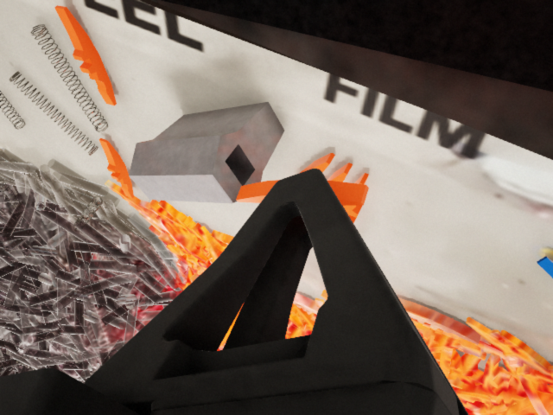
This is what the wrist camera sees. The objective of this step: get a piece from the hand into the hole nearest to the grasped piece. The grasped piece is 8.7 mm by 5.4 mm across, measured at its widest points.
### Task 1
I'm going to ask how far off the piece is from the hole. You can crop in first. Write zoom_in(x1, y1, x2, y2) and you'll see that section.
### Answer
zoom_in(140, 120, 310, 290)
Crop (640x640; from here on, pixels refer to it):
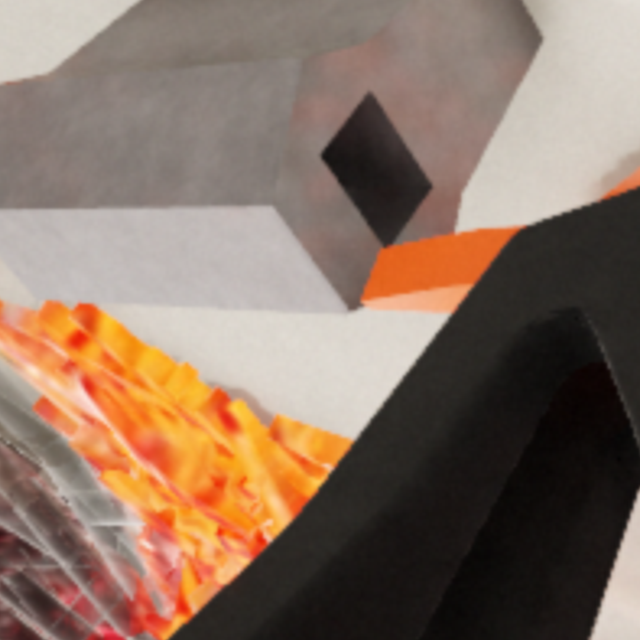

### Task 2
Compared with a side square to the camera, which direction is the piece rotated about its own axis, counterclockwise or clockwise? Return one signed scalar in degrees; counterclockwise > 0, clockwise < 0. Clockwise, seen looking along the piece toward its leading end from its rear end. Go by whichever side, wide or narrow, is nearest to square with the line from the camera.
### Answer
-28.6
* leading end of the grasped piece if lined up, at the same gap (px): (422, 170)
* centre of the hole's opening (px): (378, 171)

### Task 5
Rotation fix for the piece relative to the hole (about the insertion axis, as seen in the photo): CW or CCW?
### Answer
CW

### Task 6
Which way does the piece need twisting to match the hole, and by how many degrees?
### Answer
Clockwise, 15.1°
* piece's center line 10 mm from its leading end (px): (457, 279)

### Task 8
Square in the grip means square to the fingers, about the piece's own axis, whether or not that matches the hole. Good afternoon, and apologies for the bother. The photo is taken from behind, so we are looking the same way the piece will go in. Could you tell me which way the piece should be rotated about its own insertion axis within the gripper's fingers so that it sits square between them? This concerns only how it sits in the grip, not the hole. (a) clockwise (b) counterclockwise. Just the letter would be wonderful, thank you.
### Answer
a

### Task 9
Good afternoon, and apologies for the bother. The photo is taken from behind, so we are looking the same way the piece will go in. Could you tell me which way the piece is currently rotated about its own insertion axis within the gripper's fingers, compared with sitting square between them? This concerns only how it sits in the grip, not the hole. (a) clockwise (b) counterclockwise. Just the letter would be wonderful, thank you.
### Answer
b
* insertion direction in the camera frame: [-0.76, -0.04, 0.65]
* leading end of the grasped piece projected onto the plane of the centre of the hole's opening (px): (330, 276)

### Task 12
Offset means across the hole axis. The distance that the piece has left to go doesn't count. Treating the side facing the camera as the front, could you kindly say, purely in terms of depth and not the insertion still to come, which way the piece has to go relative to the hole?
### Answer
Toward the back

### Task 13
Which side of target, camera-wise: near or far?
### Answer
Near.
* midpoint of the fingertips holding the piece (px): (626, 254)
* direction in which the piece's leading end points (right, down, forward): [-0.76, -0.03, 0.65]
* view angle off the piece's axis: 44.9°
